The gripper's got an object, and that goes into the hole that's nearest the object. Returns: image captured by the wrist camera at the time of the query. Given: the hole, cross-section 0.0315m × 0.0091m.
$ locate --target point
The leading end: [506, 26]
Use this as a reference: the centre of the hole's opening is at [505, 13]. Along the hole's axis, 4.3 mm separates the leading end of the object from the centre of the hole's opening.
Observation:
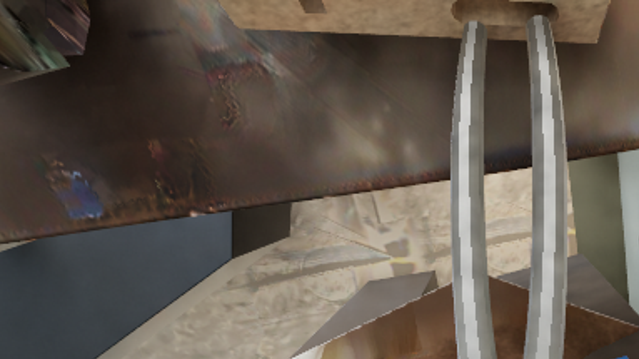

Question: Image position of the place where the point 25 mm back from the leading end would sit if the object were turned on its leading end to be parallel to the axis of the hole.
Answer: [506, 106]
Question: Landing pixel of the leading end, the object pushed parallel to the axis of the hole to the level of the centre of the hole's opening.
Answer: [506, 13]
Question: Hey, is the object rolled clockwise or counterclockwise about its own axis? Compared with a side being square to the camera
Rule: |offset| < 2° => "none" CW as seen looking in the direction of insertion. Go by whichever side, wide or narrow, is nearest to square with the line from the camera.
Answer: Counterclockwise
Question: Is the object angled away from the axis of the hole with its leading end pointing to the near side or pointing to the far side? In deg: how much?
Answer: Far side, 3.2°
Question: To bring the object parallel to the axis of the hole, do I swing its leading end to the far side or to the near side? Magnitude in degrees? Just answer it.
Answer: Near side, 3.2°
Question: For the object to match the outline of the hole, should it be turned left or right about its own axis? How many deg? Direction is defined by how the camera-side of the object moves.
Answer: Right, 8.2°
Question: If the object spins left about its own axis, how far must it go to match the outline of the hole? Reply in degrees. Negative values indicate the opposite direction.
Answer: -8.2
